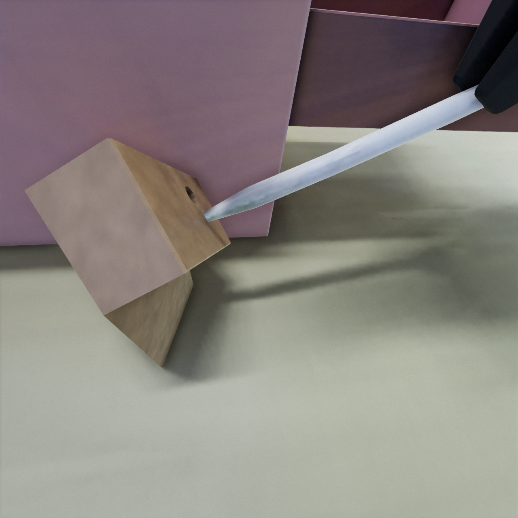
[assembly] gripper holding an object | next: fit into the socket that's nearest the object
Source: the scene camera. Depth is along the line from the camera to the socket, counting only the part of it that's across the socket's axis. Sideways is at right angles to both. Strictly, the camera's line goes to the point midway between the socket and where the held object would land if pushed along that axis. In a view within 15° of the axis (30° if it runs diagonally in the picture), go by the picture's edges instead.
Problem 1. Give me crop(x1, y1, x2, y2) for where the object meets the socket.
crop(160, 130, 300, 270)
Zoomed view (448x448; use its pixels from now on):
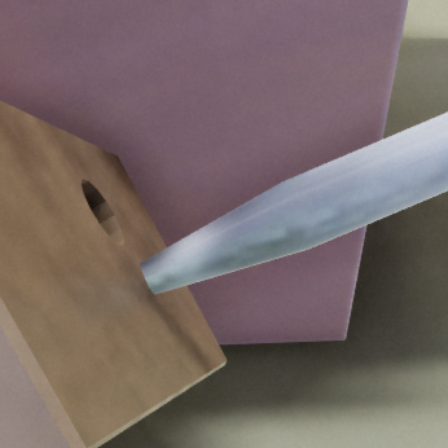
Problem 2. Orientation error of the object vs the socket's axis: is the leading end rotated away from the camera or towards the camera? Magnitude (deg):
5° towards
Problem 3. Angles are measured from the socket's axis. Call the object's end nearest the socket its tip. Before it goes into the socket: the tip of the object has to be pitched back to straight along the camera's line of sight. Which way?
Away from the lens
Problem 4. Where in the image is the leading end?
(147, 279)
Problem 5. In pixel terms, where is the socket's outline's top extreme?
(83, 178)
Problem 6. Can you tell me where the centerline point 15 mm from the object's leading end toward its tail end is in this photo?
(294, 214)
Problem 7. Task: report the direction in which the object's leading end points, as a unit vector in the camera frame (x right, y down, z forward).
[-0.92, 0.40, 0.02]
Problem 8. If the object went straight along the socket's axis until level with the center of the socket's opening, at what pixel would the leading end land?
(137, 284)
